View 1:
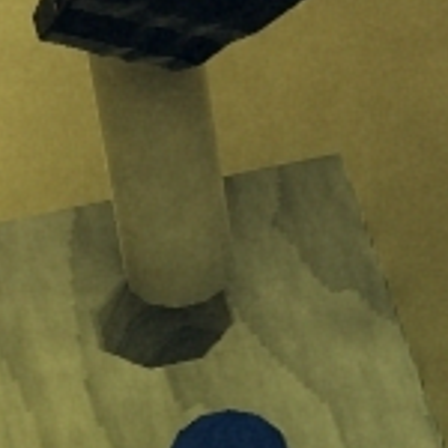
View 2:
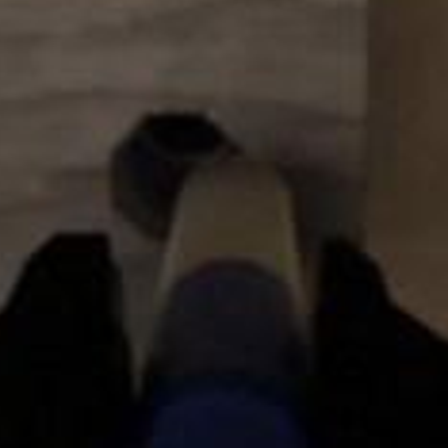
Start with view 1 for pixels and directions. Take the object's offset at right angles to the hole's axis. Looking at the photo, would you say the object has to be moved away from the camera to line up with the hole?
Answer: No

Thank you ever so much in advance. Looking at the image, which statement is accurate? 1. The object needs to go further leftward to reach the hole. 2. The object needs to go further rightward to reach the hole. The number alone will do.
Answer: 1

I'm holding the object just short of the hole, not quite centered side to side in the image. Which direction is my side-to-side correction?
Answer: Leftward.
